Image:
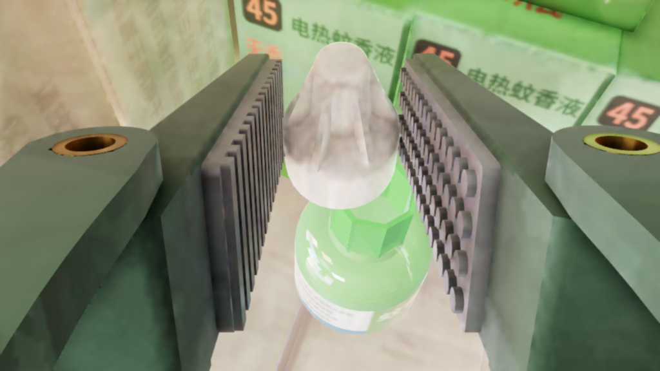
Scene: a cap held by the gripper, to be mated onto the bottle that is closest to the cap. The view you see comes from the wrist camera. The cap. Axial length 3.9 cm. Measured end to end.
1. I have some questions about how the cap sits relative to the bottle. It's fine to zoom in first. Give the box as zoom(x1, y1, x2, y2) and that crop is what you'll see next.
zoom(230, 0, 560, 330)
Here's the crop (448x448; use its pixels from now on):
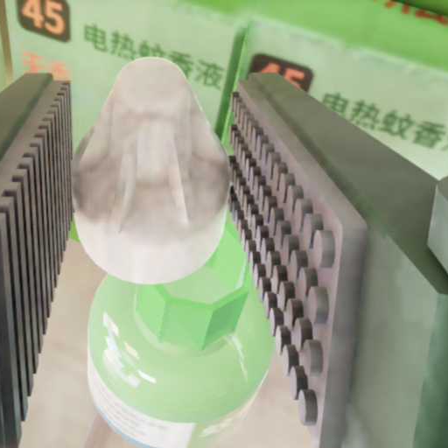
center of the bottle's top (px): [198, 260]
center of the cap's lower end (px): [150, 215]
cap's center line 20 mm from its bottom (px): [150, 158]
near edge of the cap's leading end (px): [137, 284]
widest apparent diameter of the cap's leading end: 149 px
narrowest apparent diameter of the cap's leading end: 133 px
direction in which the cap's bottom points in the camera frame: [0.01, 0.40, 0.92]
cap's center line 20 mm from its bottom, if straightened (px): [159, 142]
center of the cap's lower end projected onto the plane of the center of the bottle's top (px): [148, 231]
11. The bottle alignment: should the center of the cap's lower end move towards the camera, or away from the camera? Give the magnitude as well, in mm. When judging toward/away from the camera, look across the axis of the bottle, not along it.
4.3 mm towards
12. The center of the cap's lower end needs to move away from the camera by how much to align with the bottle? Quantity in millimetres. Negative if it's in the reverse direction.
-4.3
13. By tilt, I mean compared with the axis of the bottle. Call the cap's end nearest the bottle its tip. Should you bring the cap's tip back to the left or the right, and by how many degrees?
The left, 2°
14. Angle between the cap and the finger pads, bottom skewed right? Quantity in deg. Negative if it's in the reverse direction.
1
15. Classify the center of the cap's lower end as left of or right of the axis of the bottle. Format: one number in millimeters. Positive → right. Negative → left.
-10.1
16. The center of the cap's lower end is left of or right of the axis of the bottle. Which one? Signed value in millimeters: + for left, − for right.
10.1
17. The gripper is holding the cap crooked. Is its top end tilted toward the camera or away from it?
toward
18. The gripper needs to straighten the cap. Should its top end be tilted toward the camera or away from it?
away
